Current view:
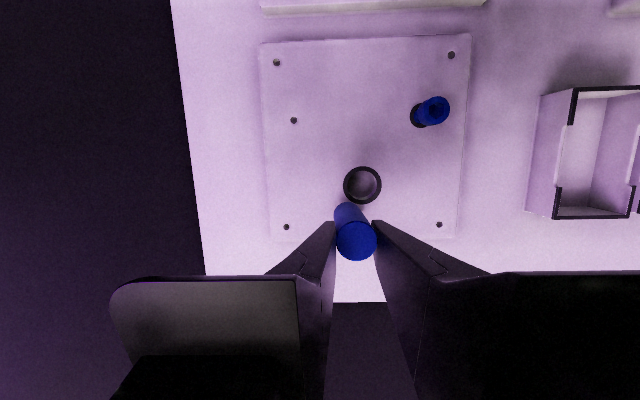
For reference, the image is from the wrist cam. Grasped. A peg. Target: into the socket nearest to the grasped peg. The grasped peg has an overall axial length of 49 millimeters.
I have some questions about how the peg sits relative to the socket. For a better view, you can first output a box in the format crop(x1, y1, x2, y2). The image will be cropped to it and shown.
crop(290, 150, 420, 280)
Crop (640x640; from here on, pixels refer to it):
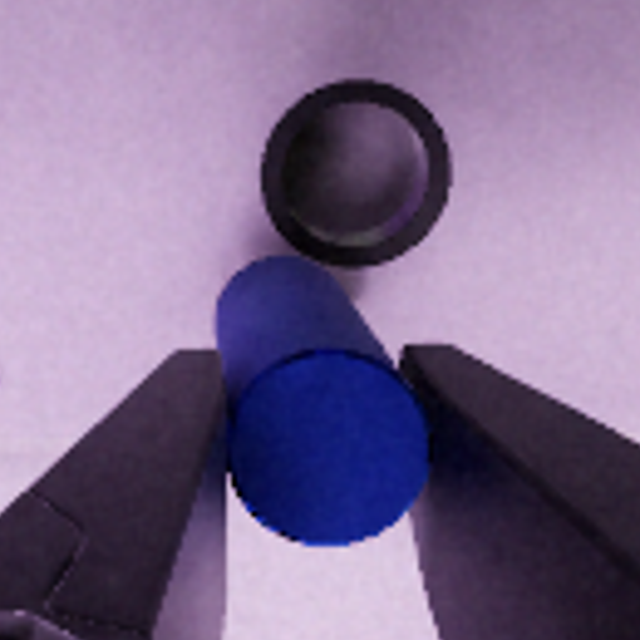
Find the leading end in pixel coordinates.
(282, 322)
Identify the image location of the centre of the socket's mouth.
(355, 175)
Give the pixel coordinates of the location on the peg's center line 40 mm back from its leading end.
(316, 417)
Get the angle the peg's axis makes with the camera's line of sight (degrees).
12°
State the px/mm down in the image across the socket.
8.5
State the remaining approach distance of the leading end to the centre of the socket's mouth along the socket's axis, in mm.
Can't tell exactly from nearly end-on: roughly 0 to 9 mm. A look from the side would settle it.
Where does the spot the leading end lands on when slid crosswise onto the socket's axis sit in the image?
(359, 179)
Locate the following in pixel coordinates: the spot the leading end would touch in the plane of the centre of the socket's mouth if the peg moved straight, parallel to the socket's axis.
(280, 315)
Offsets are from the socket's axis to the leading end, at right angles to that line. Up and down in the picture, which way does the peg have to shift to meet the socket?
Up
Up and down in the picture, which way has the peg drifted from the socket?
Down
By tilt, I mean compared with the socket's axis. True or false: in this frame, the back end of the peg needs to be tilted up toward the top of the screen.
False
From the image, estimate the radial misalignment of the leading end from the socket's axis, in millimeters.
18.9 mm
